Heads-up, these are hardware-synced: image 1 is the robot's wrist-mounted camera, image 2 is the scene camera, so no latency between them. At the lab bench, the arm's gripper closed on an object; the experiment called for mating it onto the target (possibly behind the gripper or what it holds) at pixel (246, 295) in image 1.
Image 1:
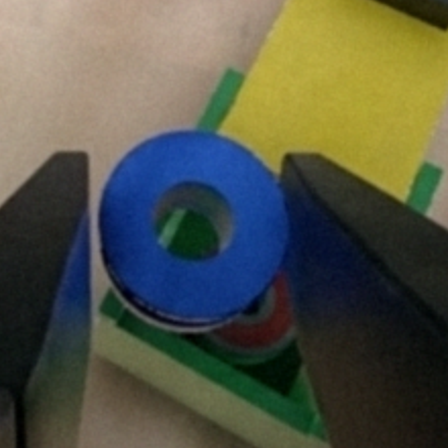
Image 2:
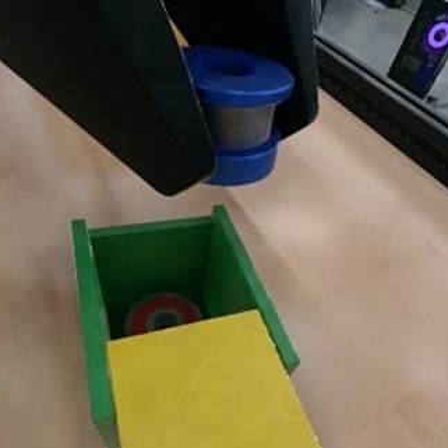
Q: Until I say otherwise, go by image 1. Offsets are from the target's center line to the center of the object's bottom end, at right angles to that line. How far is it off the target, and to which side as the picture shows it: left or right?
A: 14 mm to the left

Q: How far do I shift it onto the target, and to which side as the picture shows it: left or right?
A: 14 mm to the right

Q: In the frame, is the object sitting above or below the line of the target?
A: Below

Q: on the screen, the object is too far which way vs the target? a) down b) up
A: a

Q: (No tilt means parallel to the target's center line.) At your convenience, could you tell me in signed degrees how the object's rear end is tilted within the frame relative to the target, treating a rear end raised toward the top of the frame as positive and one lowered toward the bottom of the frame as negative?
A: -5°

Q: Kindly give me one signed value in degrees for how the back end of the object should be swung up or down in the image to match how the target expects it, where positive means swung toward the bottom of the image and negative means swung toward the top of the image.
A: -5°

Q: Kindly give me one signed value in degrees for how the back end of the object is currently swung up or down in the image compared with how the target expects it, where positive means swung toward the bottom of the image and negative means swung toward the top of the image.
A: +5°
